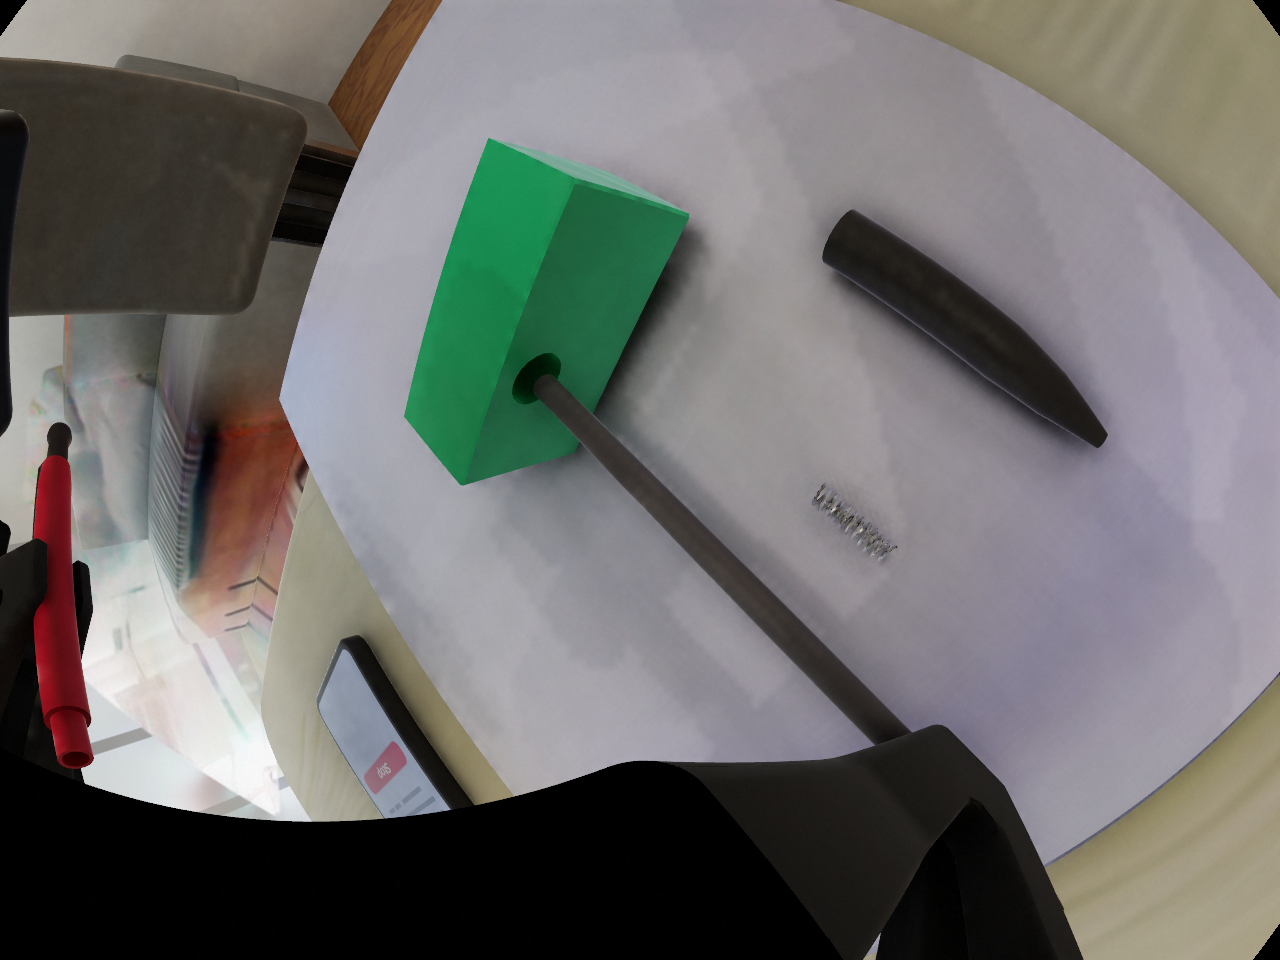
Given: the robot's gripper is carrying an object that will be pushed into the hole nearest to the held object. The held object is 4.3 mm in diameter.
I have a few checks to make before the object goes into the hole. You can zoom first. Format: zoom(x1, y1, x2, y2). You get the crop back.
zoom(490, 300, 740, 550)
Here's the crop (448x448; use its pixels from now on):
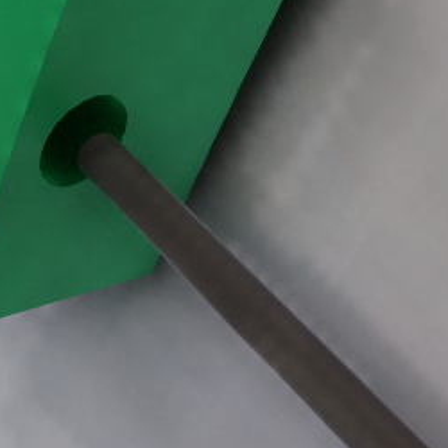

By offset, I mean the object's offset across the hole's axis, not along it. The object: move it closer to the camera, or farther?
Closer

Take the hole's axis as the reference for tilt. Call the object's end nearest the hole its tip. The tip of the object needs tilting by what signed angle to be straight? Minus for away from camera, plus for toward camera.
+7°

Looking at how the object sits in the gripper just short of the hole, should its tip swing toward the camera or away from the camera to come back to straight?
Its tip should swing 7° toward the camera.

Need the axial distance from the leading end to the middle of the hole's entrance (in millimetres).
1 mm

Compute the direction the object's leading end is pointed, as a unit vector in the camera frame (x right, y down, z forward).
[-0.63, -0.64, 0.44]

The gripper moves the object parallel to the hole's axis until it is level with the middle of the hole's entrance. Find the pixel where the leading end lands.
(87, 144)

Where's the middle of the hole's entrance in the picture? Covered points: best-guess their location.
(84, 141)

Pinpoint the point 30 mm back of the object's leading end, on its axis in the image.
(308, 367)

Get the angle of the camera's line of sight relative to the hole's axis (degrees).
55°

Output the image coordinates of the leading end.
(97, 152)

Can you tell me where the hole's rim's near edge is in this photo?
(59, 119)

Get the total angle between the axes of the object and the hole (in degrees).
7°
